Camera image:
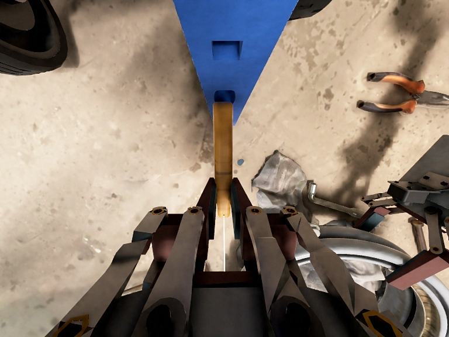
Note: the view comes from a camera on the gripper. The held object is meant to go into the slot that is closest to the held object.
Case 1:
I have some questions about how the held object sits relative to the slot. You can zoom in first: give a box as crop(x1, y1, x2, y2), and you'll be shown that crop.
crop(110, 30, 370, 290)
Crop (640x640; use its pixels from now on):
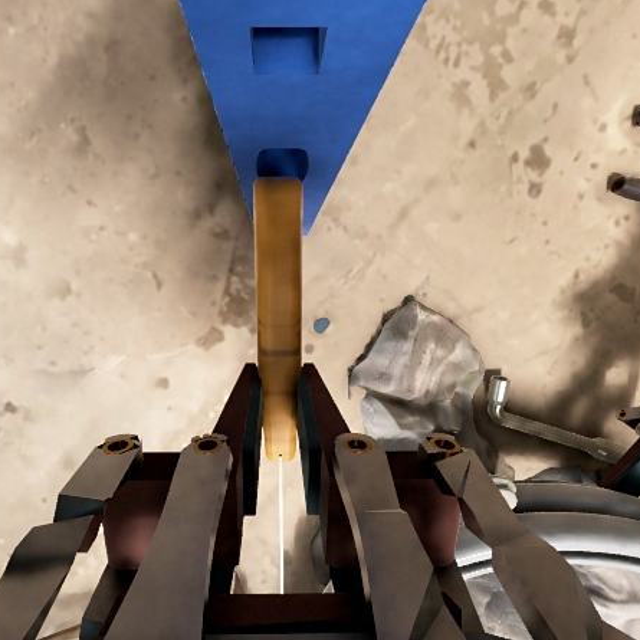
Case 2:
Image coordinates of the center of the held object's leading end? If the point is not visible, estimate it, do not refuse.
[277, 179]
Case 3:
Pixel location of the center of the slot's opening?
[282, 170]
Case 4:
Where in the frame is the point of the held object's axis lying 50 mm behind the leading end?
[279, 322]
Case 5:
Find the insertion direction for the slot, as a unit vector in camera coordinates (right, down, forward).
[-0.01, -0.99, -0.13]
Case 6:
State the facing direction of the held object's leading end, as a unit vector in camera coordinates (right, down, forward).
[-0.01, -0.97, -0.24]
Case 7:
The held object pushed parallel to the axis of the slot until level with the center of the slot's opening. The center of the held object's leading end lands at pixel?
[277, 166]
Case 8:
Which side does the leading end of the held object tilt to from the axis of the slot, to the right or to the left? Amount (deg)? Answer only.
0 degrees
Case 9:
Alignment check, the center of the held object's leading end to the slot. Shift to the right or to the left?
right
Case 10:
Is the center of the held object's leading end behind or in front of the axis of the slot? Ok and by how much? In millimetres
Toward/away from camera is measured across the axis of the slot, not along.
in front, 3.5 mm
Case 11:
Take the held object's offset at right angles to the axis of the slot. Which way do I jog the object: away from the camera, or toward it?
away
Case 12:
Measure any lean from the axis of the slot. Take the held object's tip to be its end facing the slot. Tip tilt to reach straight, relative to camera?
6° away from the camera.
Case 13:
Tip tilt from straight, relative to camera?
6° toward the camera.
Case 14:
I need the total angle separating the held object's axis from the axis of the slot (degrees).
6 degrees
